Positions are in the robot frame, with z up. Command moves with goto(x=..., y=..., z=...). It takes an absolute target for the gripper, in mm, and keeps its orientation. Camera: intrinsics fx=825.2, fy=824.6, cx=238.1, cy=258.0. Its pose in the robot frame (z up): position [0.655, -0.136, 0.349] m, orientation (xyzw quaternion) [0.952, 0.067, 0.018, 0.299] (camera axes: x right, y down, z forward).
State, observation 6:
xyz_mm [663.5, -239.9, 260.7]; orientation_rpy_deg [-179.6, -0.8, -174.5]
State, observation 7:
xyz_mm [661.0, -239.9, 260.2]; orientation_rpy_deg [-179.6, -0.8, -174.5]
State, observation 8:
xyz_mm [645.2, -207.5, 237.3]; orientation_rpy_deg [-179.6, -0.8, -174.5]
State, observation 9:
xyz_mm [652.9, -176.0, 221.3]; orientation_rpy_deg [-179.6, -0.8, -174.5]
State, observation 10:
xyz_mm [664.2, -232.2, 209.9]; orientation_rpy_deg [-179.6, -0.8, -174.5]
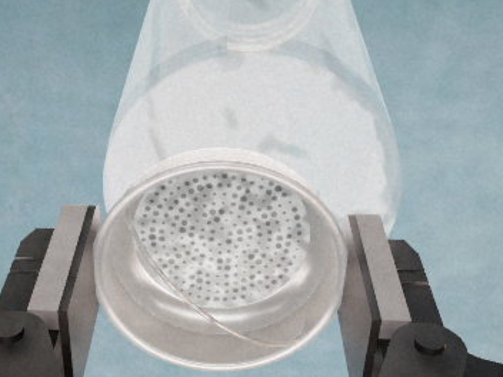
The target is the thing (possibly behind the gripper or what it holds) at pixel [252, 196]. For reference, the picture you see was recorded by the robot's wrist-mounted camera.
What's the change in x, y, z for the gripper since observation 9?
[11.3, -56.2, -11.4]
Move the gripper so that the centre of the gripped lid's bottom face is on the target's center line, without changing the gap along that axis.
goto(x=670.3, y=-227.2, z=209.9)
